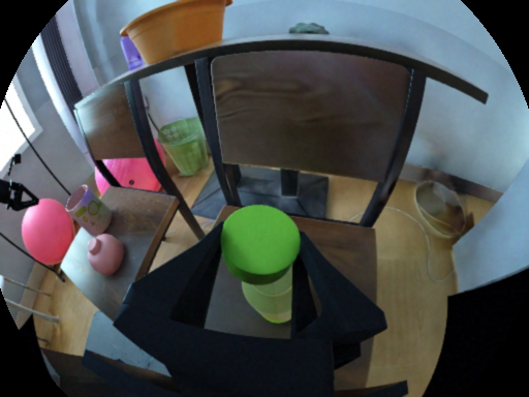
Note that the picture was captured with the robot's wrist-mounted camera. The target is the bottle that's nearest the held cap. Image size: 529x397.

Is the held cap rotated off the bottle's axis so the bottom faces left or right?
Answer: left
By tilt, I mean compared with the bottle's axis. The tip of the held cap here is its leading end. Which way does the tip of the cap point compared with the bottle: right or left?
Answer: Left
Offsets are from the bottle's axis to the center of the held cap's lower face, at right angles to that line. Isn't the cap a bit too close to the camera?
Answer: No
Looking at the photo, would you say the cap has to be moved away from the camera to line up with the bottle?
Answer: No
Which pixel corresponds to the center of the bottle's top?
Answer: (272, 271)
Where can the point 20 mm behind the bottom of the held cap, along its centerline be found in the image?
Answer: (261, 237)
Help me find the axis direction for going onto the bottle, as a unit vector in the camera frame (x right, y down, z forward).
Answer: [0.10, 0.64, 0.77]
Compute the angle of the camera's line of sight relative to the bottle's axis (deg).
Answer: 18°
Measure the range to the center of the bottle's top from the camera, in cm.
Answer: 16.9 cm
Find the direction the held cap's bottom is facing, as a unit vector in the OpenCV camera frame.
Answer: [-0.11, 0.66, 0.75]
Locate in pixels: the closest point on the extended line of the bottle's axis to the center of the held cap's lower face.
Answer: (269, 252)
